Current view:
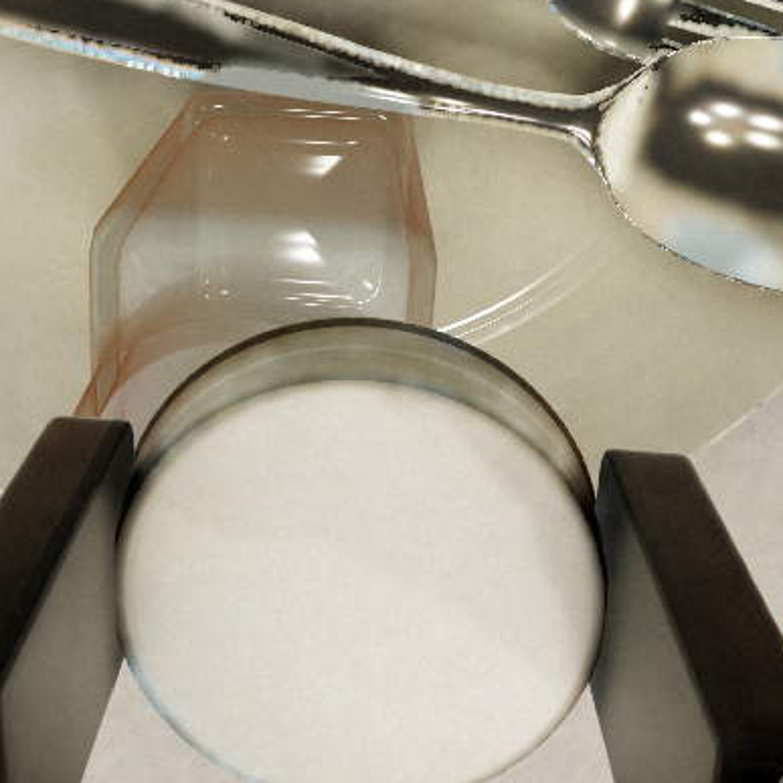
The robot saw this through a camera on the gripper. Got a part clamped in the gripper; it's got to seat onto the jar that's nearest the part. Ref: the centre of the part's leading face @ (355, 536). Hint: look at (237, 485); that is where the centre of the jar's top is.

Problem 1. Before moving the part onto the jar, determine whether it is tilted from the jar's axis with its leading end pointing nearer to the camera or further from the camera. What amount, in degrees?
further, 1°
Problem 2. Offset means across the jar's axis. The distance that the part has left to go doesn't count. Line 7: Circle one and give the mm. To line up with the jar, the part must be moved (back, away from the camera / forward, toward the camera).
Back, away from the camera, 3.7 mm
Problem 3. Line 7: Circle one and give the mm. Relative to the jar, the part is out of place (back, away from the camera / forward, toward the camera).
Forward, toward the camera, 3.7 mm
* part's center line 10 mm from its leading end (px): (353, 598)
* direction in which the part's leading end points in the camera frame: [0.09, -0.29, 0.95]
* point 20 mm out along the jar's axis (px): (213, 598)
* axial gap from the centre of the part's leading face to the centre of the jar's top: 12.9 mm
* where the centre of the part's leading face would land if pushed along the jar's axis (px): (356, 468)
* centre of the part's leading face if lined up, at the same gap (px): (222, 553)
